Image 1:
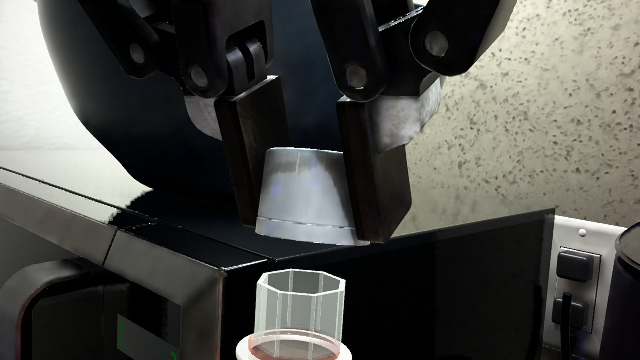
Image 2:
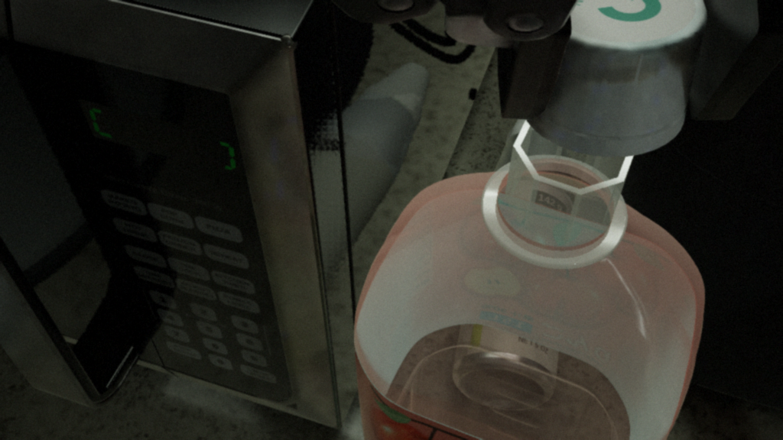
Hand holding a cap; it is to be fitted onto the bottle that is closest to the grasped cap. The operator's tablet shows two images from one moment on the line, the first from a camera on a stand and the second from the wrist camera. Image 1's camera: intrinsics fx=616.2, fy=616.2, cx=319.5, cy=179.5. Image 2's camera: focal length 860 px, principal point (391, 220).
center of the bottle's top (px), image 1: (302, 281)
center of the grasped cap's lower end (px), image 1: (312, 238)
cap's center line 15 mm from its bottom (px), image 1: (317, 183)
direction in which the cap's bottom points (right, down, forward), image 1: [-0.10, 0.99, -0.03]
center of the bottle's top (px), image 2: (575, 147)
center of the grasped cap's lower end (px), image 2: (601, 108)
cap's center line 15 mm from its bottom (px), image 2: (612, 41)
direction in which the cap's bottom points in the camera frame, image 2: [0.03, 0.72, 0.70]
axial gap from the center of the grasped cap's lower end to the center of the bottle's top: 12.7 mm
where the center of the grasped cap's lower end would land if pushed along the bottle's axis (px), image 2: (589, 151)
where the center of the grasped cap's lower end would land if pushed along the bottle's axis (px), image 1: (309, 284)
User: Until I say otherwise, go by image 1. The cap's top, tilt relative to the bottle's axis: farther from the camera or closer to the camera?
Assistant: farther
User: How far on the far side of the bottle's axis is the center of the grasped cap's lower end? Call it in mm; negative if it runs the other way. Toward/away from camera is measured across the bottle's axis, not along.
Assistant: -2.3
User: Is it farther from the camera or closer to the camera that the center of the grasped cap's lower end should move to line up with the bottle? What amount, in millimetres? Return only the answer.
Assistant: 2.3 mm farther
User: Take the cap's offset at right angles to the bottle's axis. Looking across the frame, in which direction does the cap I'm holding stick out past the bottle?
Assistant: To the right.
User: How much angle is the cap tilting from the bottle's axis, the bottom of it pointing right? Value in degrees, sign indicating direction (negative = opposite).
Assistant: -2
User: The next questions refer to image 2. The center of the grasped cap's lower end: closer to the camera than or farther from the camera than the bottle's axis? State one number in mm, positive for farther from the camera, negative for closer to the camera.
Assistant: -0.3
